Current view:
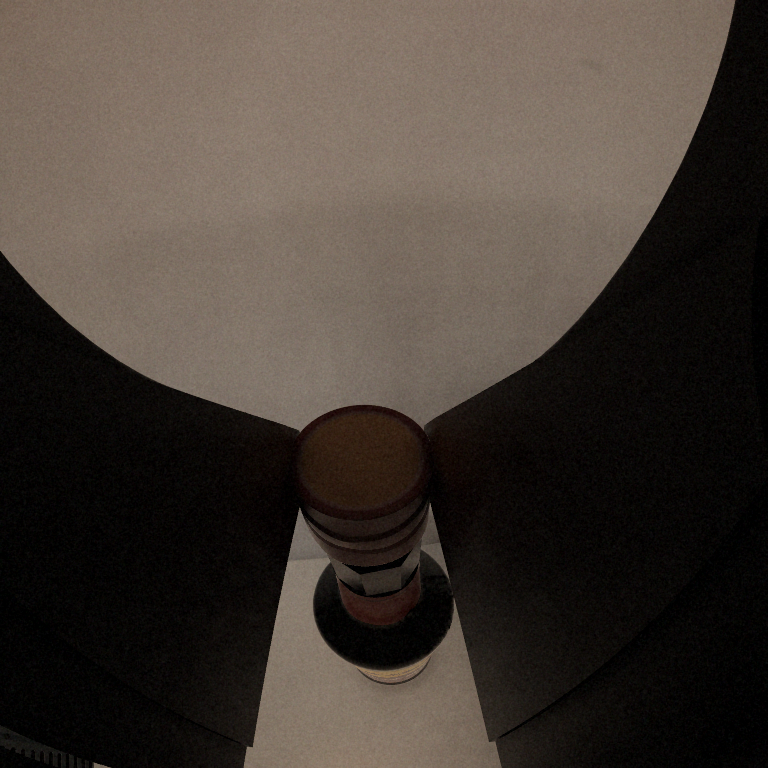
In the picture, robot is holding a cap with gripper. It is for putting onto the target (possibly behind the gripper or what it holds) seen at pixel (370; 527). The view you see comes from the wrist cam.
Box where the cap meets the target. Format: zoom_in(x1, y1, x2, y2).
zoom_in(290, 410, 470, 590)
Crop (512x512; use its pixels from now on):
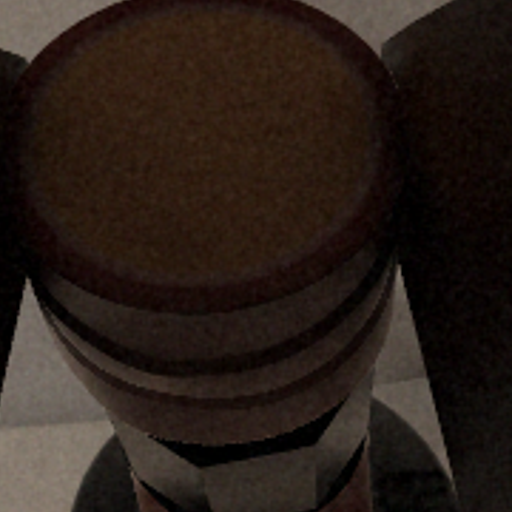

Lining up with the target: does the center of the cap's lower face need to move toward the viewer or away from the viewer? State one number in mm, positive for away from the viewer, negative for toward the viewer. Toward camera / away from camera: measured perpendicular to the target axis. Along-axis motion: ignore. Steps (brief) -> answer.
Leading end at [220, 293], target at [230, 334]
Gap along the axis ≈ 3.7 mm
Pushed straight on, it lands at [223, 311]
Its miss has a component of 24.1 px away from the viewer
Scale that way ≈ 9.41 px/mm
Offset = 24.1 / 9.41 = 2.6 mm
Answer: -2.6

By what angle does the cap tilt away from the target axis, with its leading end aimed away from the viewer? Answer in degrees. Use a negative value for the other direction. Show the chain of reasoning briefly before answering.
Leading end at [220, 293]
20 mm back along its center line: [202, 164]
If it were straight, that would be at [201, 174]
The difference has a component of 10.2 px away from the viewer
At about 10.63 px/mm, that's 10.2 / 10.63 = 1.0 mm
Its back end leans asin(1.0 / 20) = 3° that way, so its leading end points toward the viewer
Answer: -3

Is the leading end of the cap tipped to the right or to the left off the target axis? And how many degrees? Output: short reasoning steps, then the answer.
Leading end at [220, 293]
20 mm back along its center line: [202, 164]
If it were straight, that would be at [201, 174]
The difference has a component of 2.5 px to the right
At about 12.94 px/mm, that's 2.5 / 12.94 = 0.2 mm
Its back end leans asin(0.2 / 20) = 1° that way, so its leading end points to the left
Answer: left, 1°

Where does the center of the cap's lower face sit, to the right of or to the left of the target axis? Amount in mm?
left, 0.3 mm
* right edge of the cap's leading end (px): [390, 266]
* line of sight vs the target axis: 26°
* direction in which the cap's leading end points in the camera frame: [0.04, 0.76, 0.65]
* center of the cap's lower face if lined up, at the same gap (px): [227, 317]
